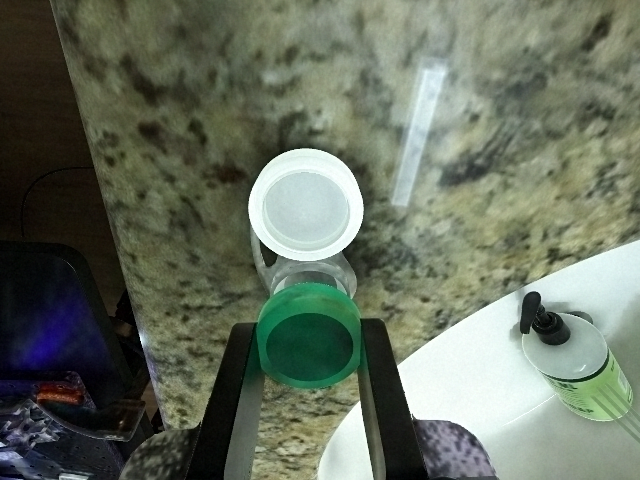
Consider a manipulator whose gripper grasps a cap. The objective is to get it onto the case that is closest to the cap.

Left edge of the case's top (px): [269, 300]
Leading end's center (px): [310, 327]

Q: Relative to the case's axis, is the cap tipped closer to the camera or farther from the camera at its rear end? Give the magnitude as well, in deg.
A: Closer, 8 degrees
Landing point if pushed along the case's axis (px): [310, 300]

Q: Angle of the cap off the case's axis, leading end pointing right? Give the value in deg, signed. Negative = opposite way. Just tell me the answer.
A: -1
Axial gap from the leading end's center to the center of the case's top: 11.5 mm
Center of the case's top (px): [310, 300]
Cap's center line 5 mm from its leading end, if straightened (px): [309, 340]
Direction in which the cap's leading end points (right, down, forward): [-0.03, -0.38, 0.92]

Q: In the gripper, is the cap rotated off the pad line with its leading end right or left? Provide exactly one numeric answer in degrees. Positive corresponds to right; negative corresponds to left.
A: 0
